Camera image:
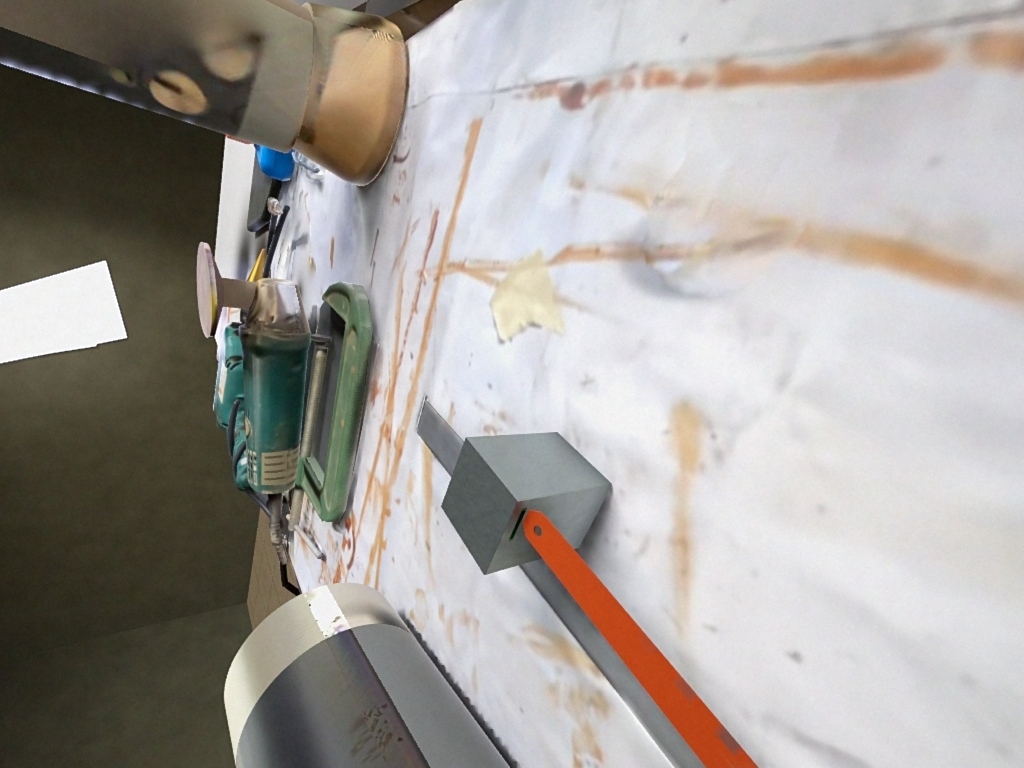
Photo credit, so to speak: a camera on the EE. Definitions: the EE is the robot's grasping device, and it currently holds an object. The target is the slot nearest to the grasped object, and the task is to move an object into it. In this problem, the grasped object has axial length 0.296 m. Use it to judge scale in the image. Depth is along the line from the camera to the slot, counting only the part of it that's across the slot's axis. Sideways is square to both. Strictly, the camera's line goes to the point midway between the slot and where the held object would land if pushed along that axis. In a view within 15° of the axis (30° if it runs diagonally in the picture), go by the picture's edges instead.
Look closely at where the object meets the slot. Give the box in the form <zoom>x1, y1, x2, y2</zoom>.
<zoom>470, 450, 640, 620</zoom>
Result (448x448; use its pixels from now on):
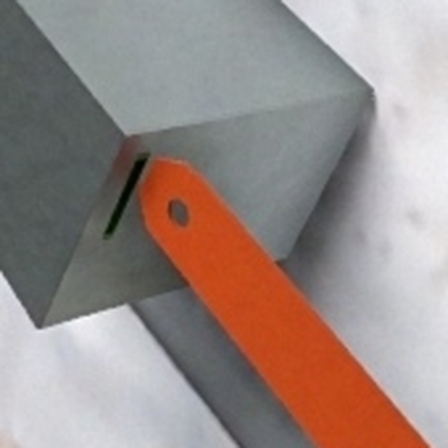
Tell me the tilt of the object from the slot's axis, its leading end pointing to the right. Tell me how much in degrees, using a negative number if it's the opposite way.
0
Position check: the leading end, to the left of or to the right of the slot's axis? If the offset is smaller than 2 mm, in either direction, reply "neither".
right
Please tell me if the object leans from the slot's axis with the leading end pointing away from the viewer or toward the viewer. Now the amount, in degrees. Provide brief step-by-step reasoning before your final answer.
Leading end at (149, 174)
30 mm back along its center line: (297, 357)
If it were straight, that would be at (291, 352)
The difference has a component of 8.3 px away from the viewer
At about 3.17 px/mm, that's 8.3 / 3.17 = 2.6 mm
Its rear end leans asin(2.6 / 30) = 5° that way, so its leading end points toward the viewer
Answer: 5° toward
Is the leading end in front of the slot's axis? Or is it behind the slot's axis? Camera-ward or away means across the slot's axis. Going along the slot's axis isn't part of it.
in front
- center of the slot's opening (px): (125, 197)
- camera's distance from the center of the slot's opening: 17.2 cm
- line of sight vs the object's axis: 65°
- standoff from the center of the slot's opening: 1.6 mm
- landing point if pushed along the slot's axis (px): (142, 166)
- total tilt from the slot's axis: 5°
